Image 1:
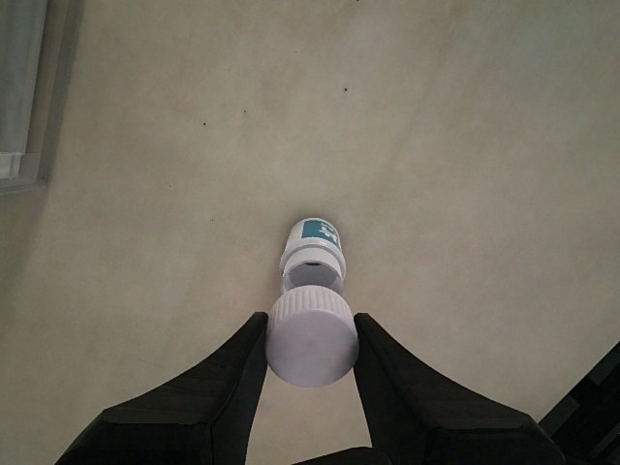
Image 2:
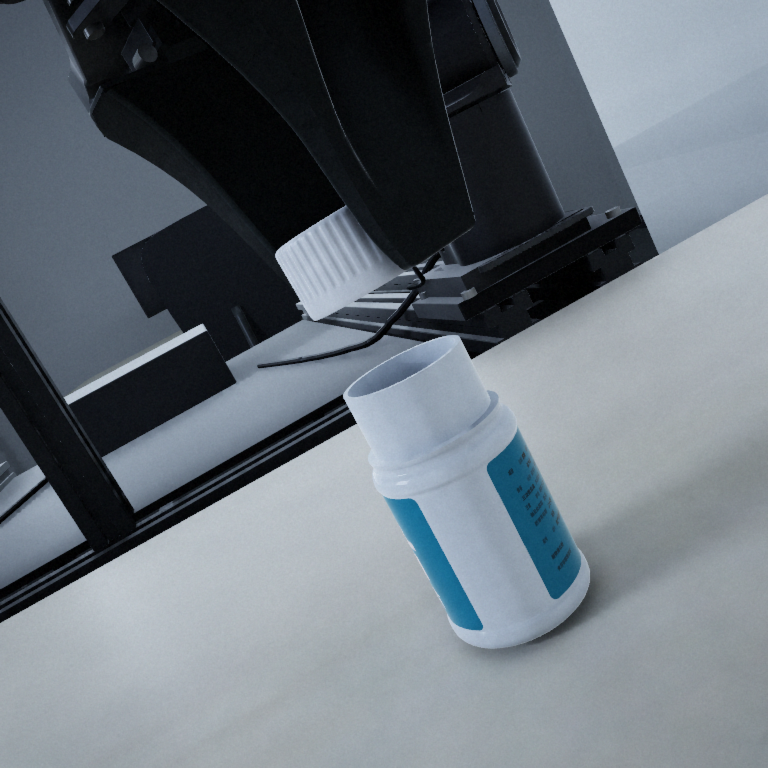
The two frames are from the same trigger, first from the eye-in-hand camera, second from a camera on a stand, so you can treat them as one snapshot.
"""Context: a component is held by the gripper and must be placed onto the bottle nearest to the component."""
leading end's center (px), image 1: x=310, y=322
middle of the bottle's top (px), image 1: x=311, y=288
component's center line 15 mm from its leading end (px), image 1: x=311, y=345
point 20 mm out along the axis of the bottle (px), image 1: x=311, y=312
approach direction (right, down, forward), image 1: [0.03, -0.30, 0.95]
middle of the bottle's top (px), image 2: x=400, y=366
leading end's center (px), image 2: x=379, y=282
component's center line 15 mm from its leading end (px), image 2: x=346, y=225
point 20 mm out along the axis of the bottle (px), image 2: x=361, y=290
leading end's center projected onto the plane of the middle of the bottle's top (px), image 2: x=416, y=355
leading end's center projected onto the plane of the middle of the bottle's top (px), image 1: x=311, y=298
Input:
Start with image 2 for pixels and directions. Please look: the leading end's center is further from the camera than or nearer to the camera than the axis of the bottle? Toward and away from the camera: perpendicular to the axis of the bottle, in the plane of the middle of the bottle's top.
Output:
further
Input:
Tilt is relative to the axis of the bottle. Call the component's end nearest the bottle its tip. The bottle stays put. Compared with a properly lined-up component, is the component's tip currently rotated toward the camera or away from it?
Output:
The tip is rotated 2° toward the camera.
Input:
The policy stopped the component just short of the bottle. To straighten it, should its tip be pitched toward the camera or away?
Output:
Its tip should be pitched away from the camera.
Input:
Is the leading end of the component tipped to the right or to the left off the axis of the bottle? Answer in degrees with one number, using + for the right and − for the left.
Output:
3
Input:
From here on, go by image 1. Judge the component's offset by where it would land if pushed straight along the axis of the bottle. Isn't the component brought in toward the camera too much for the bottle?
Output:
No
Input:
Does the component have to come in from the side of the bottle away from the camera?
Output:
Yes
